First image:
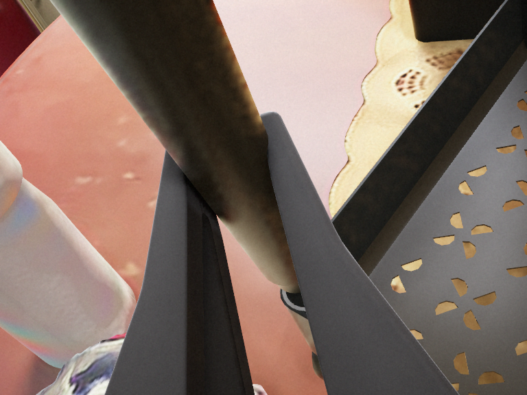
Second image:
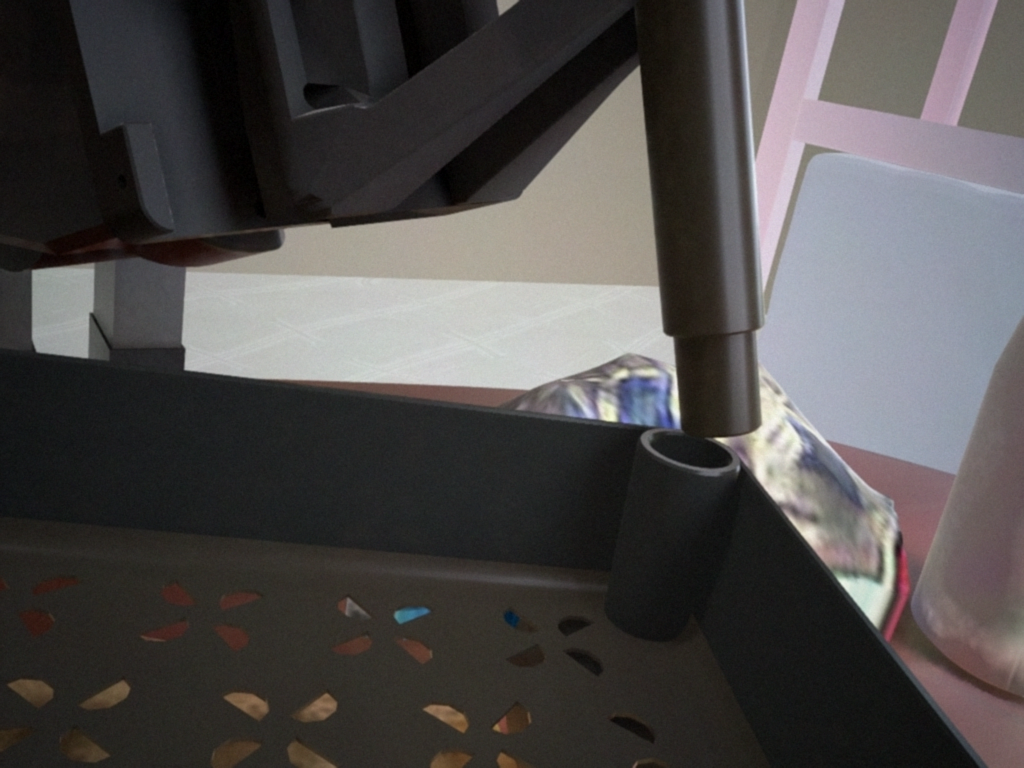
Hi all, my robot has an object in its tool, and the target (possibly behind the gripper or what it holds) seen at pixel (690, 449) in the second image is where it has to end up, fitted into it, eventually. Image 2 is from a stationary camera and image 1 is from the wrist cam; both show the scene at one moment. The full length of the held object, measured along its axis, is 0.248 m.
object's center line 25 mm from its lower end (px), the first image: (282, 250)
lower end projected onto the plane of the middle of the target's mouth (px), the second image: (714, 453)
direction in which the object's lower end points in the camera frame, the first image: [0.19, 0.36, 0.92]
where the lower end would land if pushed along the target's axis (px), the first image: (298, 280)
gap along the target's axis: 4.7 mm
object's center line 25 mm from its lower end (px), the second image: (710, 282)
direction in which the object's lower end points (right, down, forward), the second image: [0.12, 0.98, 0.18]
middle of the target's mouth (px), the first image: (308, 287)
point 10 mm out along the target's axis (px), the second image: (704, 395)
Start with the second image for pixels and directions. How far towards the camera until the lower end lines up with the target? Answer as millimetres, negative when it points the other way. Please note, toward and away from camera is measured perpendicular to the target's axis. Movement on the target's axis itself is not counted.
1.3
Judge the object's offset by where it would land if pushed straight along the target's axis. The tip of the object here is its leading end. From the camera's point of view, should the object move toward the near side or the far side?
Toward the near side.
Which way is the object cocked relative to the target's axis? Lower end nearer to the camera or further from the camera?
nearer
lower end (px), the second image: (721, 428)
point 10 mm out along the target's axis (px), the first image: (300, 270)
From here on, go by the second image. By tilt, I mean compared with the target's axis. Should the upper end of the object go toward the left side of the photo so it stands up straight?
No
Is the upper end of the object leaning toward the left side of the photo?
Yes
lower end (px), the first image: (295, 272)
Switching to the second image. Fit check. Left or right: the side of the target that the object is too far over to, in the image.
Right
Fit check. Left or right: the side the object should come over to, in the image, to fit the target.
Left
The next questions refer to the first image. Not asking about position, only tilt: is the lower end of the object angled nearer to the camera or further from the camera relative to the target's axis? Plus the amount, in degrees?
19° further
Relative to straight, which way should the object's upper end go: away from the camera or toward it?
Its upper end should go away from the camera.
